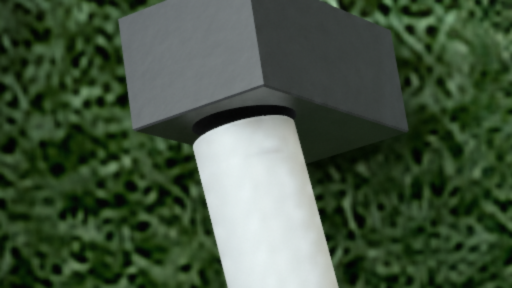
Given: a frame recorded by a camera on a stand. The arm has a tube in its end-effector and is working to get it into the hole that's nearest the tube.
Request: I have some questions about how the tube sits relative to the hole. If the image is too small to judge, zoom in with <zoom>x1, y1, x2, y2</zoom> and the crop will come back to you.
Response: <zoom>110, 48, 350, 288</zoom>
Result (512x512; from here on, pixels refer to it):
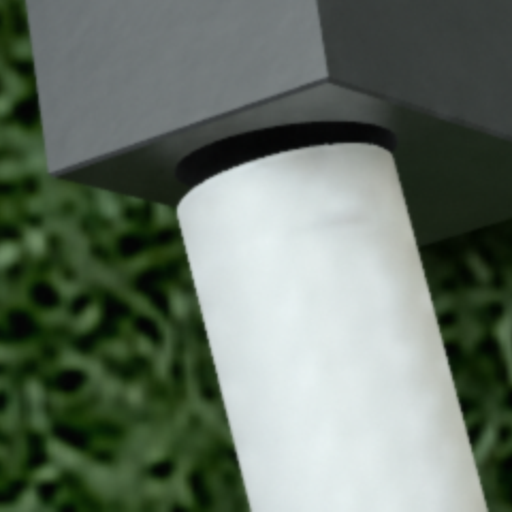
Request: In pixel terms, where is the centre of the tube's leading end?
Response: (284, 183)
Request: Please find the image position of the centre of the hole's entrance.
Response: (286, 157)
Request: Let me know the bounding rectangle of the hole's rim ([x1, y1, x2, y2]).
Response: [174, 120, 397, 192]
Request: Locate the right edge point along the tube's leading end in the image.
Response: (392, 156)
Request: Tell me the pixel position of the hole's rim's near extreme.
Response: (281, 125)
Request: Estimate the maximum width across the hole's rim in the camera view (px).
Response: 225
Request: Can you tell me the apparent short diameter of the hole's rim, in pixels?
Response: 64
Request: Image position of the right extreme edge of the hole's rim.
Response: (398, 140)
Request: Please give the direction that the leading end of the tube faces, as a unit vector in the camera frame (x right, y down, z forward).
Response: [-0.24, -0.93, 0.26]
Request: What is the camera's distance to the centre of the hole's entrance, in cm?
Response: 46.0 cm
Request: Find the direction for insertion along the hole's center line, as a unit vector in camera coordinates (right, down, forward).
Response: [-0.15, -0.95, 0.27]
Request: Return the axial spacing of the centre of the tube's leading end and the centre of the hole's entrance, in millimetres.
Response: 4.2
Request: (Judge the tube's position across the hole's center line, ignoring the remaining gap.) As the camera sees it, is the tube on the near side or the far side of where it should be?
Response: the near side
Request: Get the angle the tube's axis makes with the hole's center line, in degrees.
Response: 6
